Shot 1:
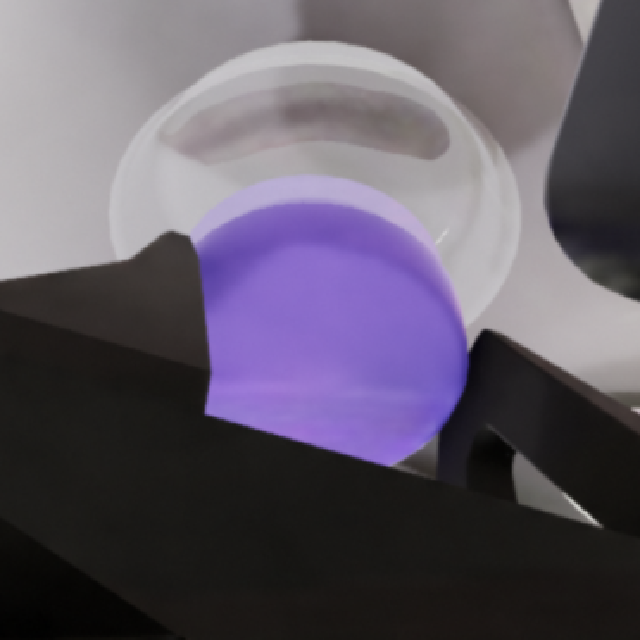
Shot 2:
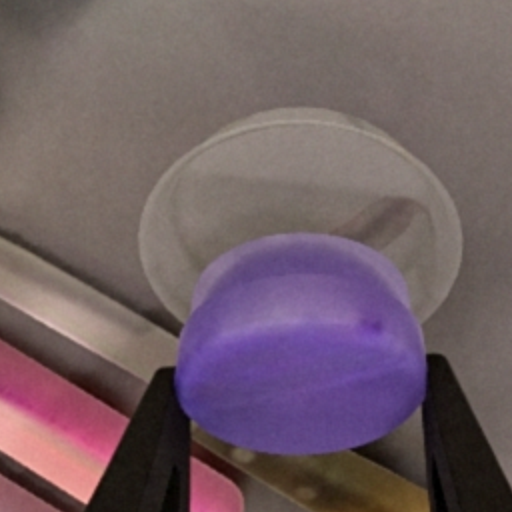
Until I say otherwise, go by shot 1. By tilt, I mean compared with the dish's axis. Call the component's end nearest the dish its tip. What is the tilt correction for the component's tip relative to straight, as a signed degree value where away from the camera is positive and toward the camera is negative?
-7°
